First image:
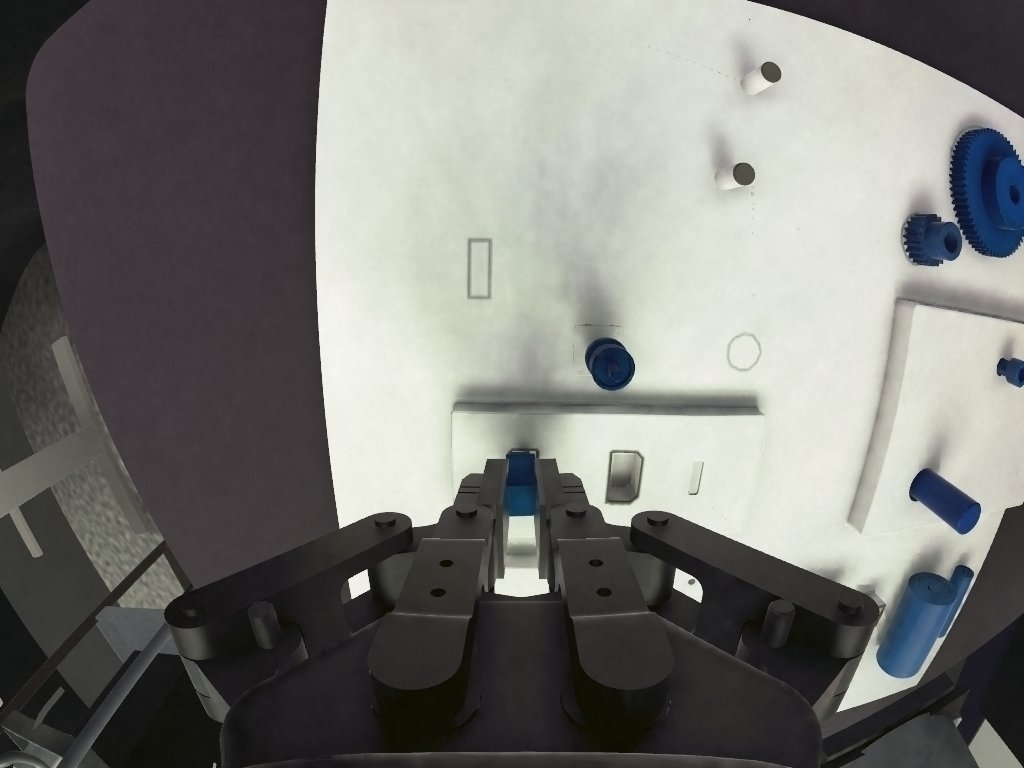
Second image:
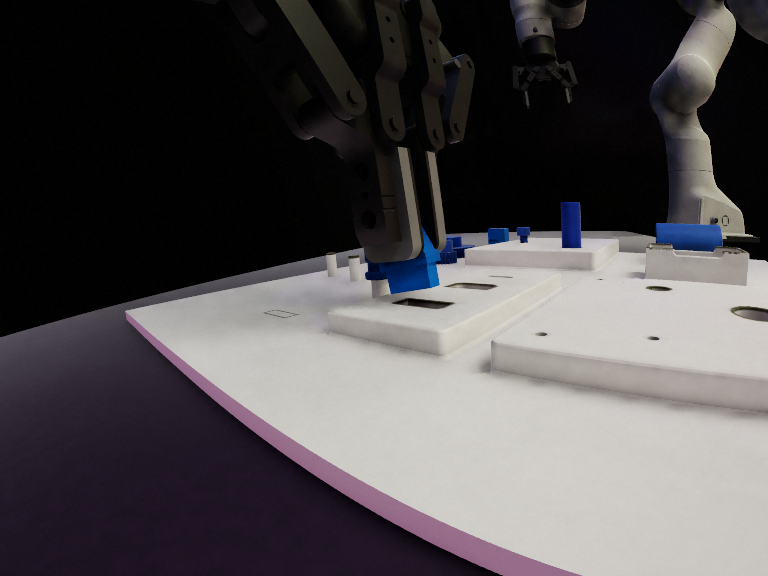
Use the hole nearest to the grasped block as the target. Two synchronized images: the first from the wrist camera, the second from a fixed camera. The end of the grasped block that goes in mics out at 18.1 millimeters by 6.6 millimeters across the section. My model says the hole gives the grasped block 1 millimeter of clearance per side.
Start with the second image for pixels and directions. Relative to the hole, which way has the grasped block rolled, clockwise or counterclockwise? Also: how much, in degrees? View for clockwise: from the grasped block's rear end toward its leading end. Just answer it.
6° counterclockwise
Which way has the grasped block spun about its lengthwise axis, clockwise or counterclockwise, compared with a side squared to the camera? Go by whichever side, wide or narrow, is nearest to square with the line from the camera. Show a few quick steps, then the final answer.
Across its leading end, its midline runs from [395, 292] to [435, 286]
Square to the camera, that would run from [390, 294] to [438, 285]
So it's rolled about 33° clockwise
Answer: clockwise
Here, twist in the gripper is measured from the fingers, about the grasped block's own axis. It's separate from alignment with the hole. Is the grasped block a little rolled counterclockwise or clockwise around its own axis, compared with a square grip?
counterclockwise
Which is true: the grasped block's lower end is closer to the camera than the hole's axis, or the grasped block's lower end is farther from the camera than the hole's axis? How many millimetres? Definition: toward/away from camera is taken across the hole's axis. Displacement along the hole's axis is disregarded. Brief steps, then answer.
The second image: leading end at [414, 289], hole at [422, 303]
The first image: leading end at [522, 476], hole at [523, 476]
Let g be the gap along the axis, d the offset away from the second image's camera, and s the offset to the right in the second image
s ≈ -2.4 mm
In the second image it looks 5.0 mm out along the axis: 0.98 g + 0.22 d = 5.0
In the first image it looks -0.3 mm across the axis (right is positive): 0.82 d + 0.57 s = -0.3
Solving: g = 4.8 mm, d = 1.3 mm
Answer: 1.3 mm farther
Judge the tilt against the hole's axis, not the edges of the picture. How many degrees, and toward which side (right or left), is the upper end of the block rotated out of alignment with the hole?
8° to the left
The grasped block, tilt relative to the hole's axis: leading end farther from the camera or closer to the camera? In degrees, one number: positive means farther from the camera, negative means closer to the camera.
-6
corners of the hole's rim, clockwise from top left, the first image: [511, 450], [536, 451], [534, 501], [510, 501]
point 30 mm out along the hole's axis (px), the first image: [524, 520]
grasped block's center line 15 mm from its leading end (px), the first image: [522, 489]
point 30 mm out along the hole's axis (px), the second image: [417, 220]
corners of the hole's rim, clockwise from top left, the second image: [393, 303], [407, 298], [452, 303], [438, 308]
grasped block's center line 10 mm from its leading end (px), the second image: [409, 263]
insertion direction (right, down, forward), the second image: [0.07, 0.98, 0.17]
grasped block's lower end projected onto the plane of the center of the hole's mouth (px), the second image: [415, 302]
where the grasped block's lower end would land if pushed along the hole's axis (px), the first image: [522, 470]
